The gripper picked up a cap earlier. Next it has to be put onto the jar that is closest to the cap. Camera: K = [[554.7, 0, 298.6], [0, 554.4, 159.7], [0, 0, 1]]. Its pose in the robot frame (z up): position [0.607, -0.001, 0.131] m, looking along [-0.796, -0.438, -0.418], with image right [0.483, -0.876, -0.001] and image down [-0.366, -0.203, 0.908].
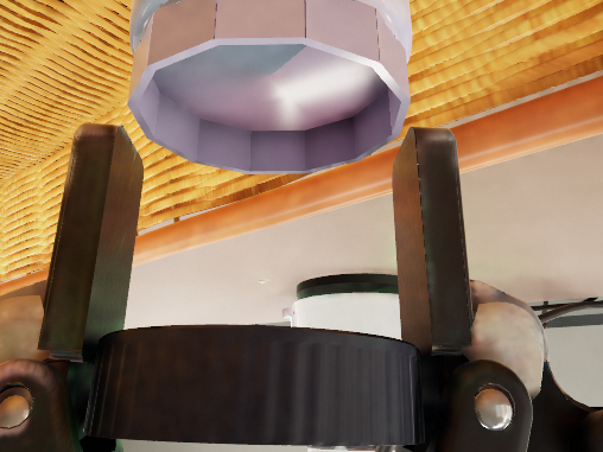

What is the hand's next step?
Move the cap 0.5 mm to the right and 16.6 mm toward the viewer. Then slide it straight on.

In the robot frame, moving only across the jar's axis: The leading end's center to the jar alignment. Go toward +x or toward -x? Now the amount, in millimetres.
15.2 mm +x

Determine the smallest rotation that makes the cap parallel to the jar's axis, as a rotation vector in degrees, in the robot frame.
[1, 1, 0]

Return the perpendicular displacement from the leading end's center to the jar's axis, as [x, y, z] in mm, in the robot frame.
[15.2, 6.6, 0.0]
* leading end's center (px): (261, 347)
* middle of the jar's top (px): (270, 121)
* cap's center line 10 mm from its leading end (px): (258, 412)
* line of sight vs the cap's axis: 84°
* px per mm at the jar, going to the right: 6.0
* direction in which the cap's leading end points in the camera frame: [0.02, -0.91, 0.42]

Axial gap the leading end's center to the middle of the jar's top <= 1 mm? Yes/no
no
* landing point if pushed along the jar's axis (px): (266, 162)
